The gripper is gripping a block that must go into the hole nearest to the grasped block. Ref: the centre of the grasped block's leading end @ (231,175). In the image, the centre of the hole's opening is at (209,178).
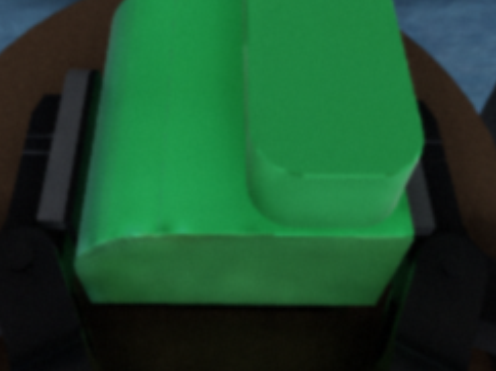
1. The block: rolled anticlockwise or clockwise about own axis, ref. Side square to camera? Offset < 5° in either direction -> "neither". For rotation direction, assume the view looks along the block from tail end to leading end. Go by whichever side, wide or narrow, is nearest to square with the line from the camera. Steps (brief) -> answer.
Across its leading end, its midline runs from (107,174) to (356,175)
Square to the camera, that would run from (108,171) to (356,178)
So it's rolled about 1° anticlockwise
=> neither
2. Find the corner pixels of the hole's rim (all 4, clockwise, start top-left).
(103,75), (324,78), (348,312), (64,305)
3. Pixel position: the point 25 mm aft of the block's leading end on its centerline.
(232,120)
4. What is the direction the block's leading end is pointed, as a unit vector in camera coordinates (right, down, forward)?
[0.02, 0.65, 0.76]
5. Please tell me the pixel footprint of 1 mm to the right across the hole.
4.0
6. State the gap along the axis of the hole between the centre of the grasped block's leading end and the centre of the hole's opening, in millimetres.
2.1
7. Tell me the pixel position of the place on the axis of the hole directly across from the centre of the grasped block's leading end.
(209,174)
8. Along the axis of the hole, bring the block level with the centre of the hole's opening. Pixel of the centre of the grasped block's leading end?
(231,179)
